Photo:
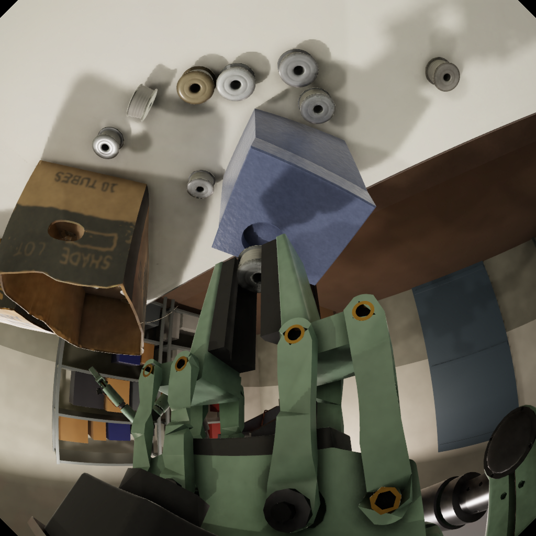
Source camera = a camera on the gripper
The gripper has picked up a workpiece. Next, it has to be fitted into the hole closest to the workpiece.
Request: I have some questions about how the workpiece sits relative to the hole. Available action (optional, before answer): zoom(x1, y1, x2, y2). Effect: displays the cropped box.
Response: zoom(230, 180, 330, 280)
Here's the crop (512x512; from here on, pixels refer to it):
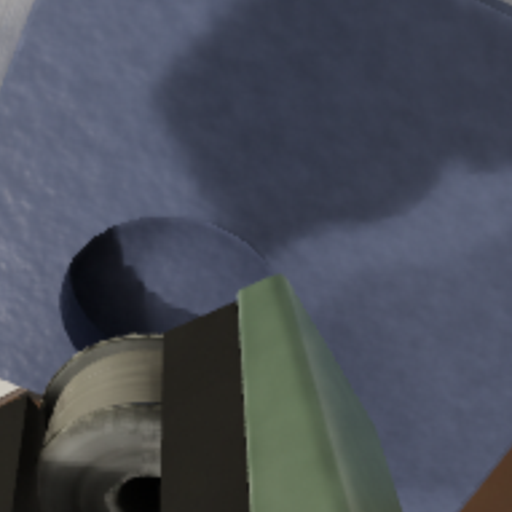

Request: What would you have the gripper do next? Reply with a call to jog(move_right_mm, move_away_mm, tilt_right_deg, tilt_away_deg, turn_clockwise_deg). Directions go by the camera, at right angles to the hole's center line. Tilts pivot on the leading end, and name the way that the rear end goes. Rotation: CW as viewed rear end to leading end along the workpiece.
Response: jog(0.4, 1.8, -4, 1, 0)
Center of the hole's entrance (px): (171, 311)
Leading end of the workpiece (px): (151, 418)
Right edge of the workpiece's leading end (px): (261, 429)
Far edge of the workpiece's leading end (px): (139, 498)
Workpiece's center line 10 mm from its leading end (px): (148, 488)
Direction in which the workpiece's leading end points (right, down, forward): [0.00, -0.67, 0.75]
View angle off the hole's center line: 36 deg
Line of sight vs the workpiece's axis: 40 deg
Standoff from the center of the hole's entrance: 20.4 mm
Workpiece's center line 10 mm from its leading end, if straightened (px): (140, 488)
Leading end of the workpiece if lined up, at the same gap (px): (152, 432)
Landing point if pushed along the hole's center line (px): (169, 298)
